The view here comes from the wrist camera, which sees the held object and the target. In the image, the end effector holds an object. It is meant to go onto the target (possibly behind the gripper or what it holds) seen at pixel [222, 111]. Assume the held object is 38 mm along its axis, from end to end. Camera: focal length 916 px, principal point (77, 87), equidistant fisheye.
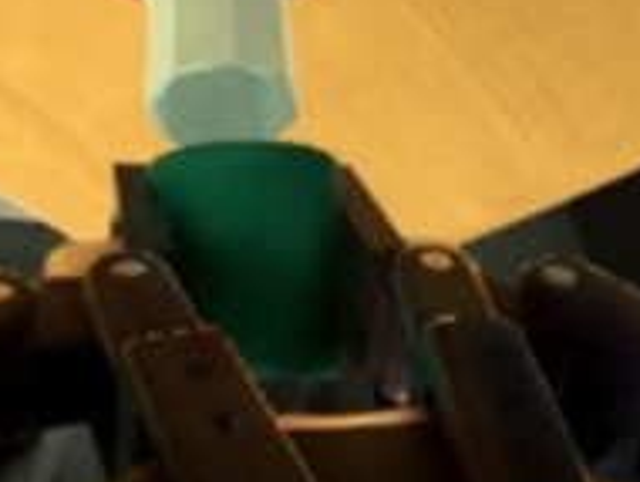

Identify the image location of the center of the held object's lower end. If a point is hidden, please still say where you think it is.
(243, 162)
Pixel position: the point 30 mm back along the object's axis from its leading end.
(244, 331)
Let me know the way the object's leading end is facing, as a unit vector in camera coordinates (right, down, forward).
[0.03, -0.95, 0.31]
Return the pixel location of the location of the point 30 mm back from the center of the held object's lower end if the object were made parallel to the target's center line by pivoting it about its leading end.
(249, 314)
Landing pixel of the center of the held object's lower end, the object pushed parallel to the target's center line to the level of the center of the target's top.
(240, 109)
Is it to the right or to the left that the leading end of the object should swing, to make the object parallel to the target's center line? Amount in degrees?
left, 1°
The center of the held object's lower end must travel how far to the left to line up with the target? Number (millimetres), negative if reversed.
3.5
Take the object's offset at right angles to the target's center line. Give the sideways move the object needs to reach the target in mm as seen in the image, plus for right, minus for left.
-3.5 mm
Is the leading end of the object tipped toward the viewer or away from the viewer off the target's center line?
toward
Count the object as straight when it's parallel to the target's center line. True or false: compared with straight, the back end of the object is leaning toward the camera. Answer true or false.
false
